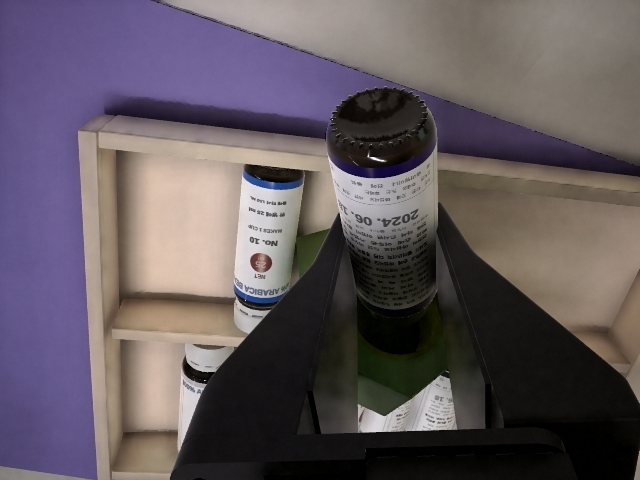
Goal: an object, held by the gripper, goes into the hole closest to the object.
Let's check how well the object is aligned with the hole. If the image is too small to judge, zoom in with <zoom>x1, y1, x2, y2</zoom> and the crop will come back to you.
<zoom>260, 60, 640, 440</zoom>
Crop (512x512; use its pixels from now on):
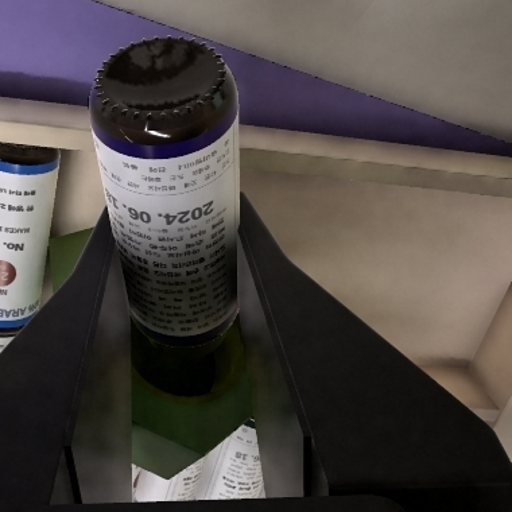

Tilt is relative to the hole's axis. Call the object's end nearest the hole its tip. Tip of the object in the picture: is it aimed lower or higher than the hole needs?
lower
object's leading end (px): (186, 324)
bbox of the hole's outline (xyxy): [122, 281, 240, 396]
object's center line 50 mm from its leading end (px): (169, 166)
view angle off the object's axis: 34°
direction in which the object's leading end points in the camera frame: [0.16, 0.64, 0.75]
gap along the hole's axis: 7 mm
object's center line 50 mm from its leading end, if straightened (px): (272, 219)
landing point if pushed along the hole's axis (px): (178, 334)
